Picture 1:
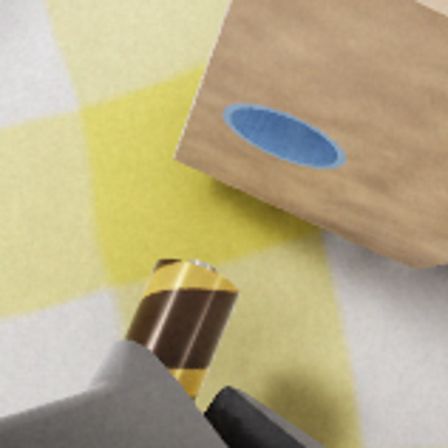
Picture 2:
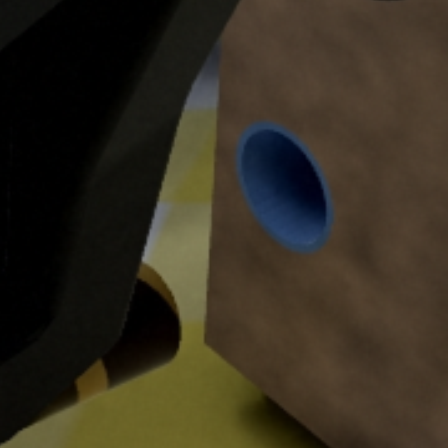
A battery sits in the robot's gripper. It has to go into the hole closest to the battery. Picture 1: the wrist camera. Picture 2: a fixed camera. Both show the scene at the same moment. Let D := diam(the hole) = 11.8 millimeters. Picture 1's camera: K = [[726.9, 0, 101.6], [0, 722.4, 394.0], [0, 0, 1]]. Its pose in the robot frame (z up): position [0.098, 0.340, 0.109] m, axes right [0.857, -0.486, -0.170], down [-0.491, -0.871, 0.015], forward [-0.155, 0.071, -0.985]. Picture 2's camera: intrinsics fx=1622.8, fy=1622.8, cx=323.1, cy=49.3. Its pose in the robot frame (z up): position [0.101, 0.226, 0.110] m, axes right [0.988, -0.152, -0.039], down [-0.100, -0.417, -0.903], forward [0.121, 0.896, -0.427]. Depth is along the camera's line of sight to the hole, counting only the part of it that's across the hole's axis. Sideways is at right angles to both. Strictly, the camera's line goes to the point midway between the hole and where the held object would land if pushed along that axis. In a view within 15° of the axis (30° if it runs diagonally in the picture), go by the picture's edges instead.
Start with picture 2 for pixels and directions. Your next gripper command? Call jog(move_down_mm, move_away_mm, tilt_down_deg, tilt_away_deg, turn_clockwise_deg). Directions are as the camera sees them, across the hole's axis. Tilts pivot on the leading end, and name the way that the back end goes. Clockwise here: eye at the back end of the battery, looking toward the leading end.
jog(-4.4, -7.0, 5, 8, 0)
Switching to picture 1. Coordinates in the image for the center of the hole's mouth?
(283, 138)
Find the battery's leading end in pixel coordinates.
(202, 266)
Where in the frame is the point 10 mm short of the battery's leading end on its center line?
(169, 345)
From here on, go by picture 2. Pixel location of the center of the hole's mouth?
(283, 187)
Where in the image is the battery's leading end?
(155, 308)
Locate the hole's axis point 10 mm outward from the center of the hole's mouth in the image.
(203, 228)
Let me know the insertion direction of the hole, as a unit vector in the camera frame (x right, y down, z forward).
[0.71, -0.32, 0.62]
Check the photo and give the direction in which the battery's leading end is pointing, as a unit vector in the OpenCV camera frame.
[0.67, -0.19, 0.72]
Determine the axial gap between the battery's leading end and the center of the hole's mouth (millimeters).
14 mm
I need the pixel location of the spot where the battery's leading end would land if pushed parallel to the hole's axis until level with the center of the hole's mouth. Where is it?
(268, 247)
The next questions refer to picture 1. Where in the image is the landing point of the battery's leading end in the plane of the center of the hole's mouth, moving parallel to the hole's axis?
(255, 152)
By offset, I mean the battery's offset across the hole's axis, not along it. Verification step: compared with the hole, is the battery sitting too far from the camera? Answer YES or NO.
YES
